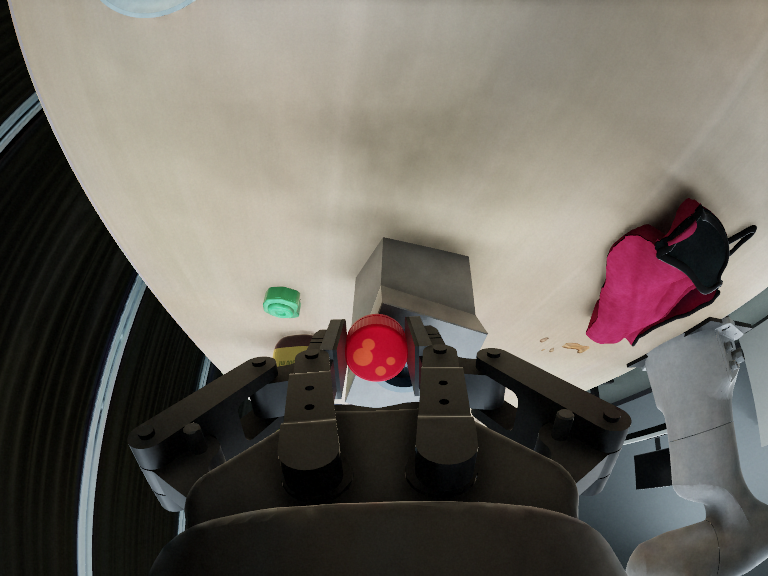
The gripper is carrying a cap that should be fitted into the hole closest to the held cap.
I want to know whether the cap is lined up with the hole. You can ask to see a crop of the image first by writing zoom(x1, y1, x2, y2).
zoom(260, 260, 470, 470)
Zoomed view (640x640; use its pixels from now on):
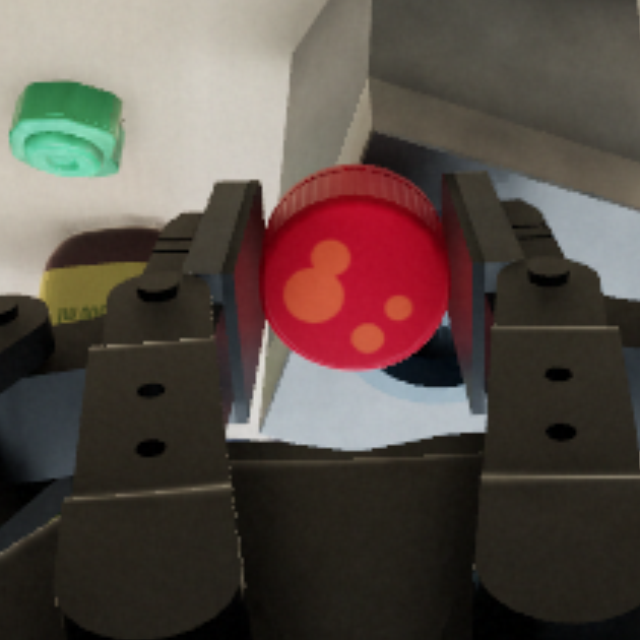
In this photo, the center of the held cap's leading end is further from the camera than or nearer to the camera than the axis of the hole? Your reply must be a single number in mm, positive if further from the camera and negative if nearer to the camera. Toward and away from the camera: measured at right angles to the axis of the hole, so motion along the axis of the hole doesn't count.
-16.9
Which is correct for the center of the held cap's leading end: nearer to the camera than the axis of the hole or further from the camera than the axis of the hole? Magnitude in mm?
16.9 mm nearer
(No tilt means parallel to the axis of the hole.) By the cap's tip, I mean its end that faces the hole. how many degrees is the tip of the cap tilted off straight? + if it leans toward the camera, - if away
-7°
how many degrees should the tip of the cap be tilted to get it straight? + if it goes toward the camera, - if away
+7°
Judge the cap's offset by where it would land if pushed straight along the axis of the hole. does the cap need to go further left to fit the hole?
no
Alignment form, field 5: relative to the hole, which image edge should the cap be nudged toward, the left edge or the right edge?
Right edge
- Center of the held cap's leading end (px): (354, 250)
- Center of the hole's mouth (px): (445, 312)
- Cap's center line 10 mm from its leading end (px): (355, 274)
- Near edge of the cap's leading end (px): (343, 163)
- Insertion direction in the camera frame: [-0.04, -0.33, 0.94]
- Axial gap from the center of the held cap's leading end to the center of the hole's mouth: 4.9 mm
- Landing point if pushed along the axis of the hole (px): (353, 236)
